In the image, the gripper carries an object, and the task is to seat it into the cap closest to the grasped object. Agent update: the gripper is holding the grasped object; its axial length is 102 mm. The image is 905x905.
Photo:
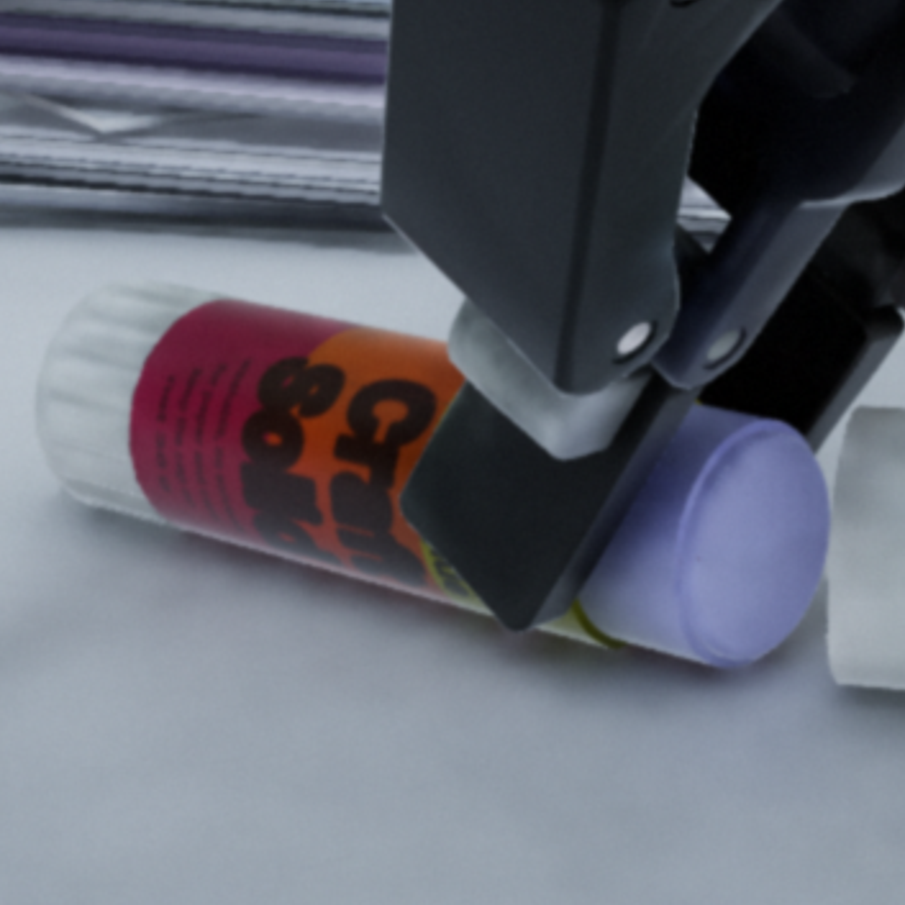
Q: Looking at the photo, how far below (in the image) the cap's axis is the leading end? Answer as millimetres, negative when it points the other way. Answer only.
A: +1.0
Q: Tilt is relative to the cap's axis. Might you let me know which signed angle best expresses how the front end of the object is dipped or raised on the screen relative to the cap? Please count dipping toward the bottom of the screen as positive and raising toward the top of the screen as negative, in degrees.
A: +8°
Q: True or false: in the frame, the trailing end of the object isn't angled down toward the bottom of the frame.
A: True
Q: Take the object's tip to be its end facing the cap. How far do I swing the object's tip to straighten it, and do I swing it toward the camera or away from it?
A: 25°, away from the camera
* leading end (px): (767, 548)
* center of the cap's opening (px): (848, 544)
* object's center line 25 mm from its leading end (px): (585, 504)
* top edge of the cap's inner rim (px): (857, 414)
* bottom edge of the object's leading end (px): (746, 661)
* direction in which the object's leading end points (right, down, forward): [0.76, 0.18, -0.62]
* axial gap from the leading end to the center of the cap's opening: 8.9 mm
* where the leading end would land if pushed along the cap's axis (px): (850, 554)
